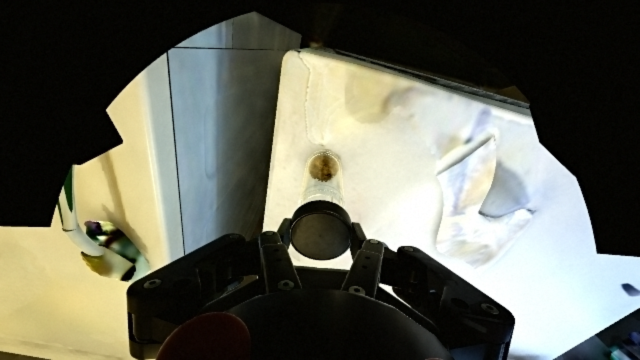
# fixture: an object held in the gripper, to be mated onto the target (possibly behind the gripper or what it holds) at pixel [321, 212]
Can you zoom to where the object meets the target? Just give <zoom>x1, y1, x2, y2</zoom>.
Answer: <zoom>250, 140, 370, 260</zoom>
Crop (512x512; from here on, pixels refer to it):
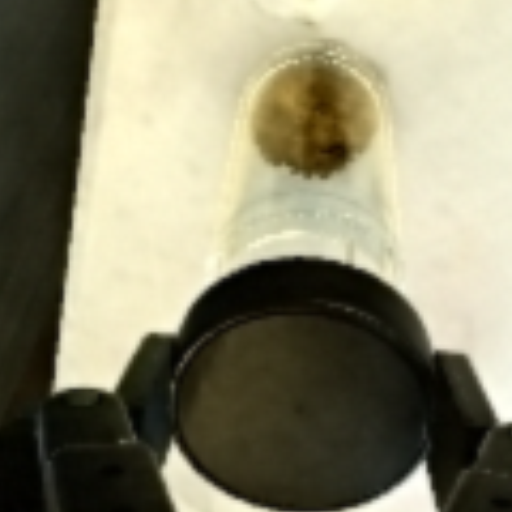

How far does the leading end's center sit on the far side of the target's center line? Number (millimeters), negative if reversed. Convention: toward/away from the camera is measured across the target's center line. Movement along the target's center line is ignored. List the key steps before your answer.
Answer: Leading end at (303, 365), target at (303, 310)
Gap along the axis ≈ 31.7 mm
Pushed straight on, it lands at (311, 270)
Its miss has a component of 41.0 px towards the camera
Scale that way ≈ 3.59 px/mm
Offset = 41.0 / 3.59 = 11.4 mm
=> -11.4

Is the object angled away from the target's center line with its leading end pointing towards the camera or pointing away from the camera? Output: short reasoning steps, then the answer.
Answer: Leading end at (303, 365)
10 mm back along its center line: (301, 400)
If it were straight, that would be at (301, 402)
The difference has a component of 2.2 px towards the camera
At about 4.07 px/mm, that's 2.2 / 4.07 = 0.5 mm
Its rear end leans asin(0.5 / 10) = 3° that way, so its leading end points away from the camera
=> away

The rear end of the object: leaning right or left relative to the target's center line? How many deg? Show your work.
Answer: Leading end at (303, 365)
10 mm back along its center line: (301, 400)
If it were straight, that would be at (301, 402)
The difference has a component of 0.5 px right
At about 5.44 px/mm, that's 0.5 / 5.44 = 0.1 mm
Its rear end leans asin(0.1 / 10) = 1° that way, so its leading end points left
=> 1° right
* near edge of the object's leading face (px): (312, 255)
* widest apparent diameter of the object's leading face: 260 px
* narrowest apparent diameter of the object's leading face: 207 px
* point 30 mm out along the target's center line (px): (295, 403)
